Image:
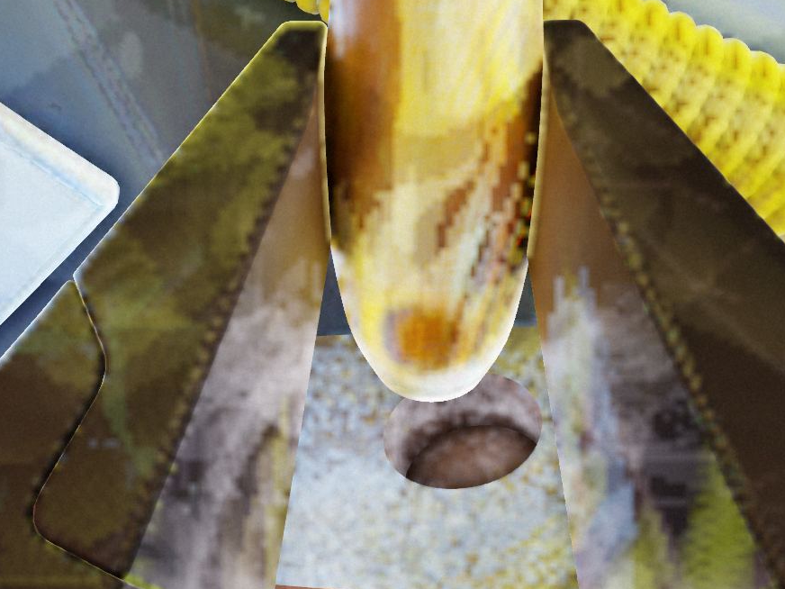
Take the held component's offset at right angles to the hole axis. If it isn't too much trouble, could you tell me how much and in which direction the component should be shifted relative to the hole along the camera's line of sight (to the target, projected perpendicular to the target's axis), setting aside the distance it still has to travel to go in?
4.9 mm away from the camera
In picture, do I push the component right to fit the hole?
Yes
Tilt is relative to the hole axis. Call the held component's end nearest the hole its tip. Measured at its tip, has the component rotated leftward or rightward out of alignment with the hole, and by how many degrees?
Leftward, 11°
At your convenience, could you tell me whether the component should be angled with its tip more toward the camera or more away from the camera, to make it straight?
Toward
